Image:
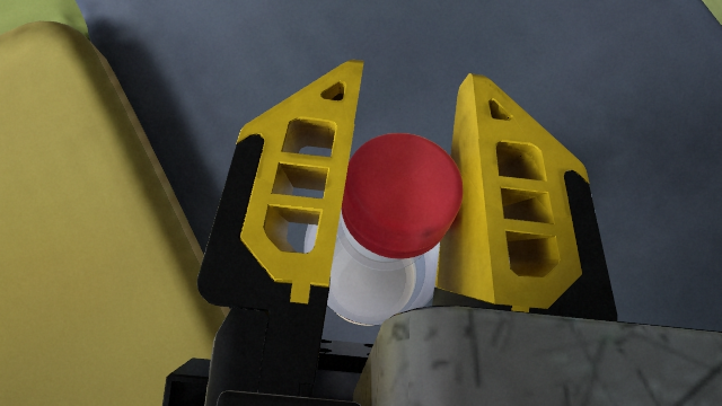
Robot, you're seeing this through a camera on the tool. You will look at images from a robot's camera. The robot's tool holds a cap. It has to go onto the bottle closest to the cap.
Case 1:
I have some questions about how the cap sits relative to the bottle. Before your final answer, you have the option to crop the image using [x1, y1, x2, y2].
[290, 150, 490, 350]
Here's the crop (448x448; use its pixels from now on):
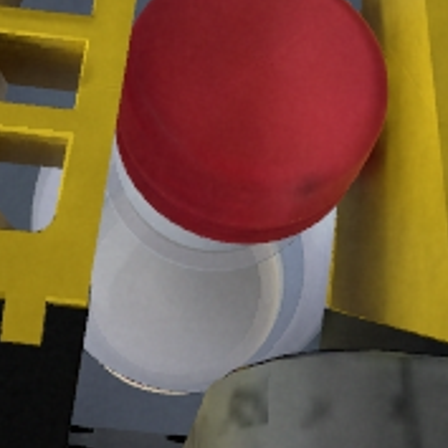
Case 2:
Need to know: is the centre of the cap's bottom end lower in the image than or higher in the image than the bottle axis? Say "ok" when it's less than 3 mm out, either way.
ok
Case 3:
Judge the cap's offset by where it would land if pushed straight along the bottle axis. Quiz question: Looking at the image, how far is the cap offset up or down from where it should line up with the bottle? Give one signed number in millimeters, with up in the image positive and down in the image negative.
-1 mm
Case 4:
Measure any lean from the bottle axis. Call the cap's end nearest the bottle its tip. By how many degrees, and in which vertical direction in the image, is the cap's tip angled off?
15° down
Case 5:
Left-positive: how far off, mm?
-2 mm
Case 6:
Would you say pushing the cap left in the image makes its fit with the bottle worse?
No
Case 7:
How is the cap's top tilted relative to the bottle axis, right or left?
right
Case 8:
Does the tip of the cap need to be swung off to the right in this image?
Yes.
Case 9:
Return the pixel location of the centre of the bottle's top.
(221, 135)
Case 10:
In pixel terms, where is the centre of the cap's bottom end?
(237, 131)
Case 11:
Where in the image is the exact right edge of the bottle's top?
(328, 135)
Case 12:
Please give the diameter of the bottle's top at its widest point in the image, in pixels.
214 px
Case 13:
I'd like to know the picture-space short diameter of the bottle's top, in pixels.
205 px
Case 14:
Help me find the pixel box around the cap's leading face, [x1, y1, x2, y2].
[114, 28, 358, 245]
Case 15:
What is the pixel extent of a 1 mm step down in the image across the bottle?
7.4
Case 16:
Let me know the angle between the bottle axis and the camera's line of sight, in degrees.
13 degrees
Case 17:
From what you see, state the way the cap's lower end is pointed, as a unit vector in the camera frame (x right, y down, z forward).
[-0.10, 0.48, 0.87]
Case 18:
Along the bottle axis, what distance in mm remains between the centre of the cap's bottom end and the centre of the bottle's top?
Hard to tell from nearly end-on: roughly 0 to 13 mm. A side view would settle it.
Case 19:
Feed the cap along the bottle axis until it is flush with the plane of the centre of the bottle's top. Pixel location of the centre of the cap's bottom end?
(233, 141)
